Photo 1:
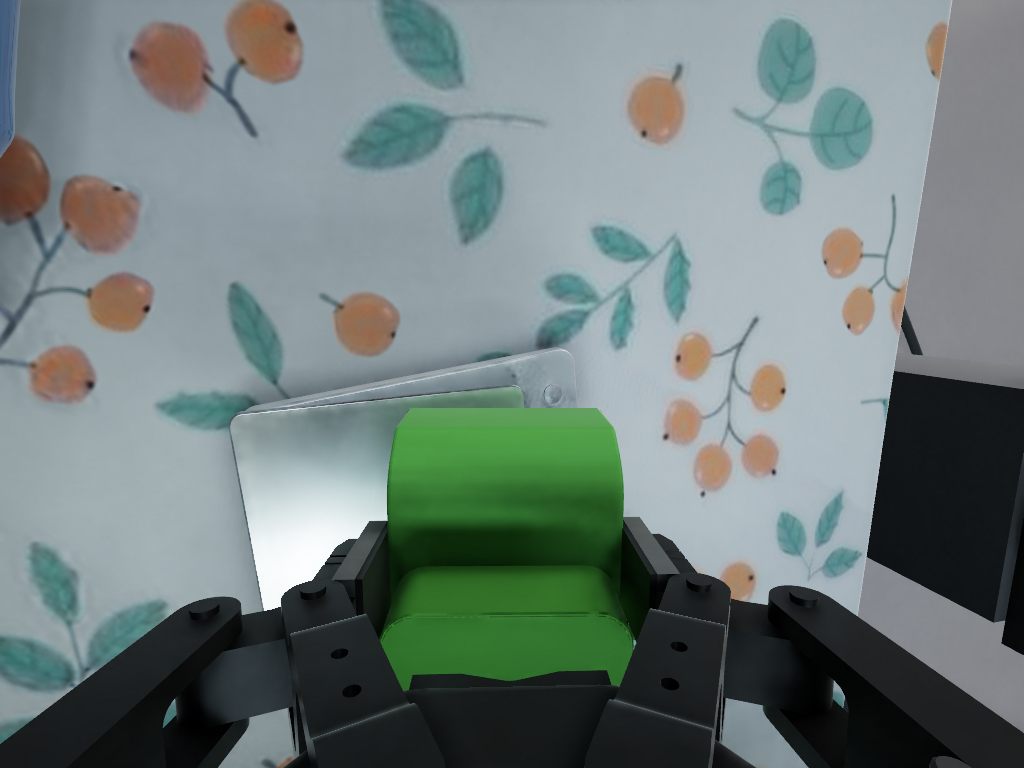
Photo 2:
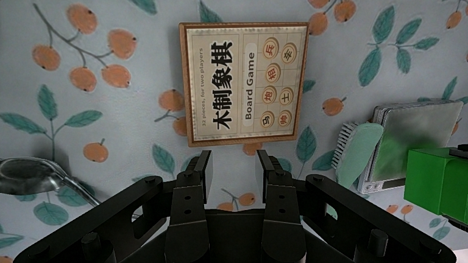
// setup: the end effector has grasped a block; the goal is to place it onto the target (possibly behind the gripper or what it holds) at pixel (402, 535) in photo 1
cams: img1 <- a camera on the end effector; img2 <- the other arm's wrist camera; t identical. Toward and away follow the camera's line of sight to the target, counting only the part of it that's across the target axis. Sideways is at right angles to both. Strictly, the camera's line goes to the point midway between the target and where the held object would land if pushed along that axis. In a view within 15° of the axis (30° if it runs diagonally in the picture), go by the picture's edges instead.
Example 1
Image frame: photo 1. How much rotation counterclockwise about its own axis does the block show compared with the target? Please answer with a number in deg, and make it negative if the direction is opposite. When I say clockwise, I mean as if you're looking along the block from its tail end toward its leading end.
-5
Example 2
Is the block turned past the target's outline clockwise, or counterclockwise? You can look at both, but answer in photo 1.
clockwise
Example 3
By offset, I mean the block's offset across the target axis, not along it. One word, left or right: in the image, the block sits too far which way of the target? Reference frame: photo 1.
right
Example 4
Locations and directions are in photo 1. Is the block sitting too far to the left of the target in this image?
No
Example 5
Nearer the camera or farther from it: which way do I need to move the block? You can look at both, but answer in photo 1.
Farther from it.
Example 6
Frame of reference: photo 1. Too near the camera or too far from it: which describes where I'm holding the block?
Too near the camera.
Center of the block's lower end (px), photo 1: (504, 498)
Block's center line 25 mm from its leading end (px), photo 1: (505, 532)
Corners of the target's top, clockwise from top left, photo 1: (224, 414), (524, 376), (543, 631), (276, 699)
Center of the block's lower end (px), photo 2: (428, 172)
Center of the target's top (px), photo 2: (415, 144)
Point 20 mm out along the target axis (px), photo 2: (432, 151)
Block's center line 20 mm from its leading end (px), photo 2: (446, 178)
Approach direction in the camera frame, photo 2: [-0.17, -0.38, 0.91]
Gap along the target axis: 14.5 mm
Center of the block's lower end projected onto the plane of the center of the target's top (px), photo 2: (416, 166)
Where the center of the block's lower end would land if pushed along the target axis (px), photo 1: (494, 484)
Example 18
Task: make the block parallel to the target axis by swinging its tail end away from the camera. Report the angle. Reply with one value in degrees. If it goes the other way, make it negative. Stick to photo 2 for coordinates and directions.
7
